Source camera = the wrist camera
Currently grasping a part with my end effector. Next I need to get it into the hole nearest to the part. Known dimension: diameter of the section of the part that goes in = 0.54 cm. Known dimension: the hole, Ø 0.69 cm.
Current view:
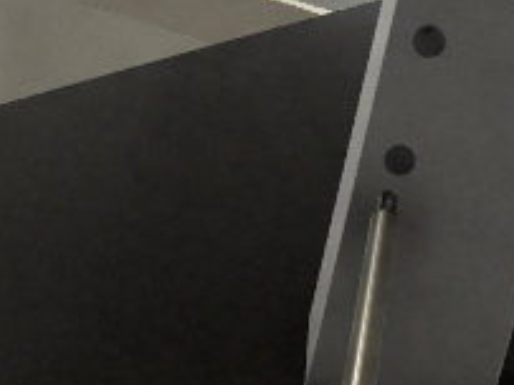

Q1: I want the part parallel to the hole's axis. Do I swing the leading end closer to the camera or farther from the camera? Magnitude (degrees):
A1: Farther, 5.6 degrees
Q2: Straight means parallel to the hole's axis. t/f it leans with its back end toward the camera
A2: false
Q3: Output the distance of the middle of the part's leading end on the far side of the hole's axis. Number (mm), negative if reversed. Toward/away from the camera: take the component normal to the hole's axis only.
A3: +6.1
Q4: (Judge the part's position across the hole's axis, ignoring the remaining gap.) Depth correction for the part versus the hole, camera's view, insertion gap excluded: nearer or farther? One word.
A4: nearer
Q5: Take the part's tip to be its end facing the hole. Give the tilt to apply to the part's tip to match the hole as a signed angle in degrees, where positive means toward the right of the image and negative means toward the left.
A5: -6.3°
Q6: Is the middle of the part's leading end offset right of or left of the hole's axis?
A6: Left
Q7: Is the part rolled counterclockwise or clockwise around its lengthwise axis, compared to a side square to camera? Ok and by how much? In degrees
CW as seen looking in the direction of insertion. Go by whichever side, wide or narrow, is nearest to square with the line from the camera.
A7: Clockwise, 2.6 degrees
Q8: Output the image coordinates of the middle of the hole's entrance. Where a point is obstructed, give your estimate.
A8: [399, 160]
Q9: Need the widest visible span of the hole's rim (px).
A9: 32 px
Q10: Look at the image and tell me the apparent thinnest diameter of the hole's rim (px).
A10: 30 px
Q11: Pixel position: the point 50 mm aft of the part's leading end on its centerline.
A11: [367, 324]
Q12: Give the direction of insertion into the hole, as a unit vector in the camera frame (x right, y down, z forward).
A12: [-0.09, -0.31, 0.95]
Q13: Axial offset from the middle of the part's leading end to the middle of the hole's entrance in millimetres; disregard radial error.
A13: 2.2 mm
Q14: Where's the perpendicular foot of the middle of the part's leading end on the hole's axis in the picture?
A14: [400, 163]
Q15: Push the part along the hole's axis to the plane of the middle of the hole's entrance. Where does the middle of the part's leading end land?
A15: [387, 188]
